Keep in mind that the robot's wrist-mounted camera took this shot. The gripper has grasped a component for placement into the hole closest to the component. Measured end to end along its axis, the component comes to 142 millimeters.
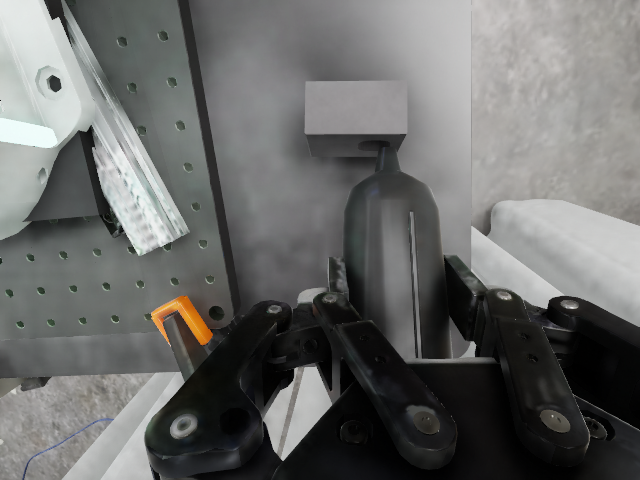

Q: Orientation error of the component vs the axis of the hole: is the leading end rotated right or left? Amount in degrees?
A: 2° left

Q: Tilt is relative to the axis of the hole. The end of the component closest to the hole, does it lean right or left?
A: It leans left.

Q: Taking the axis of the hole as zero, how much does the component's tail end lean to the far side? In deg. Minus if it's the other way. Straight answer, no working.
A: -13

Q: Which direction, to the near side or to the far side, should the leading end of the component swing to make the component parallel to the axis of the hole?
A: near side

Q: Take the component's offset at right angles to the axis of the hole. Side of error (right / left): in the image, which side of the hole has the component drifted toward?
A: Right

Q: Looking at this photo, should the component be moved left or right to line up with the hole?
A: It should be moved left.
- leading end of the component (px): (386, 151)
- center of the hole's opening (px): (374, 146)
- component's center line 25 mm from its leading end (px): (388, 195)
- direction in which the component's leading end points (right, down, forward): [0.03, -0.96, 0.29]
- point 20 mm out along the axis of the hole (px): (373, 183)
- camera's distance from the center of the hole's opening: 19.9 cm
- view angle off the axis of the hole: 71°
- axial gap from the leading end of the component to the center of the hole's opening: 4.0 mm
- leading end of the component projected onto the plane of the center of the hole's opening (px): (386, 144)
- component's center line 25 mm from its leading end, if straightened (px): (386, 199)
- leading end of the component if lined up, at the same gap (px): (373, 153)
